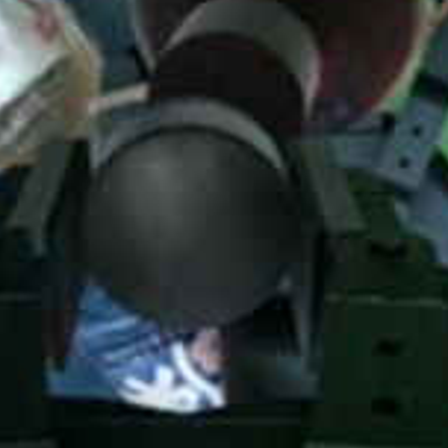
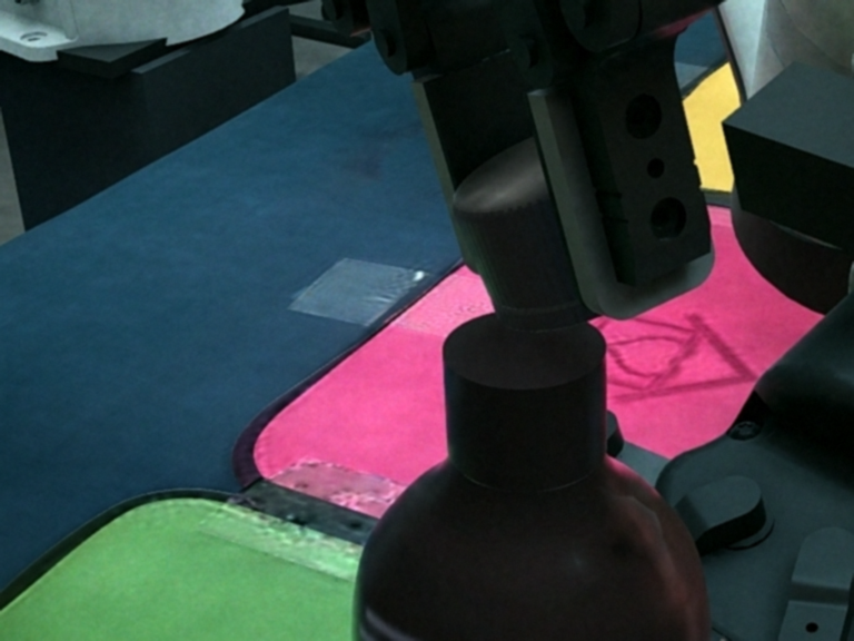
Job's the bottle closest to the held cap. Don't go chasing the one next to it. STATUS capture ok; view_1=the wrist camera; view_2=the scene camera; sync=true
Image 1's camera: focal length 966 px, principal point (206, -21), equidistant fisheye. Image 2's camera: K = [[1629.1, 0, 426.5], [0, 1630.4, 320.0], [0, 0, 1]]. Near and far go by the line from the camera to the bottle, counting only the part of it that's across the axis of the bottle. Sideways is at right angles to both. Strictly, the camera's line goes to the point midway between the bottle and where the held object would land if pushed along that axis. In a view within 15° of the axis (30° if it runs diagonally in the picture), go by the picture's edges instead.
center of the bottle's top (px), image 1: (224, 107)
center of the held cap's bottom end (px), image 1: (188, 191)
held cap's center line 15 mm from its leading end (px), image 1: (188, 218)
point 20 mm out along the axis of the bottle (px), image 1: (196, 163)
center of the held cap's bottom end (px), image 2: (590, 282)
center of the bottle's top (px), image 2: (524, 346)
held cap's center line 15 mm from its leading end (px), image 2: (556, 204)
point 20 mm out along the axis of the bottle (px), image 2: (520, 240)
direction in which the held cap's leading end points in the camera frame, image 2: [0.40, 0.84, 0.36]
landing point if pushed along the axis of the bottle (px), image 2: (590, 337)
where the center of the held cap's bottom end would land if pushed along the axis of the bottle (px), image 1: (203, 161)

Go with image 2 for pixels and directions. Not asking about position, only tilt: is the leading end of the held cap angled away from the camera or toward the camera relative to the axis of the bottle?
toward

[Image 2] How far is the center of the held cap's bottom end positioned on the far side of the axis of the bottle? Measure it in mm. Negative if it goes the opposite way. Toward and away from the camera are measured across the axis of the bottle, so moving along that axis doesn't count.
2.6

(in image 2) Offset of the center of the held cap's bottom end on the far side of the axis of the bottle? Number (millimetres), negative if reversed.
2.6

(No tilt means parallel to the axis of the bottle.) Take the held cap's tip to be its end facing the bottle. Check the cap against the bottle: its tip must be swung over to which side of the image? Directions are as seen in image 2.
Left
